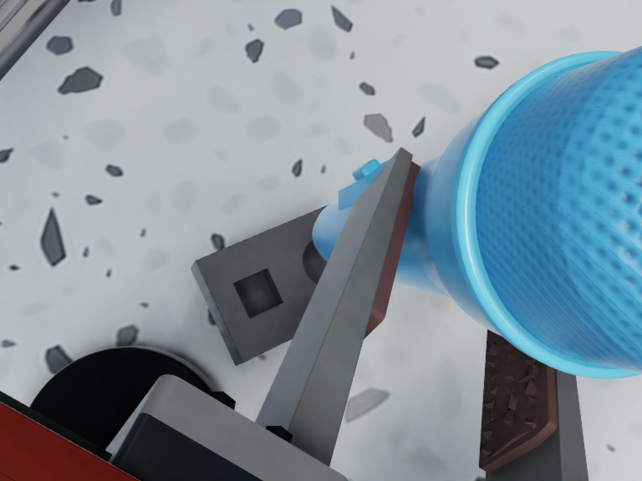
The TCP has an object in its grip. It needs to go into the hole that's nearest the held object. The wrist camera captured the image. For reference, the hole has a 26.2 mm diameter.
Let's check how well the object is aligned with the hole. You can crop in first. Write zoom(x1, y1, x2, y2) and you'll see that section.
zoom(240, 170, 410, 340)
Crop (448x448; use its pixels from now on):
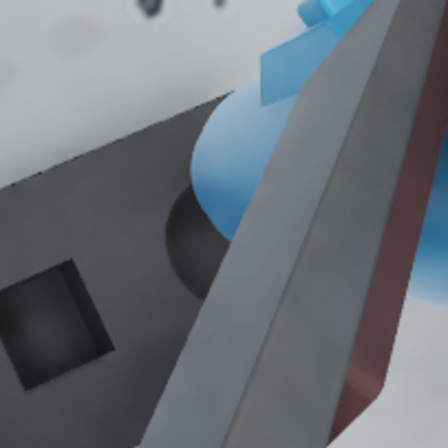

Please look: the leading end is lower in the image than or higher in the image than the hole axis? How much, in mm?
higher, 3.1 mm

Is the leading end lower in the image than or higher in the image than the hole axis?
higher

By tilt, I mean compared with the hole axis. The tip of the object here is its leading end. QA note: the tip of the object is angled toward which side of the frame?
Right

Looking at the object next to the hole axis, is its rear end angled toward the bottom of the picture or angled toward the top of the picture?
down

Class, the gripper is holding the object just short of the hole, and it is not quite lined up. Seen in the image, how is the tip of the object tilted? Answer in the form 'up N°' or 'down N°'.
up 13°
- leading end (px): [256, 170]
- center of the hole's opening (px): [232, 240]
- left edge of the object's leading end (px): [189, 165]
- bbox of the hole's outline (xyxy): [165, 173, 297, 308]
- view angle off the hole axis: 22 degrees
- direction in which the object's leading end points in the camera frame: [-0.19, 0.01, 0.98]
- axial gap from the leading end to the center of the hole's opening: 39.3 mm
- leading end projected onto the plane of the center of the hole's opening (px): [188, 221]
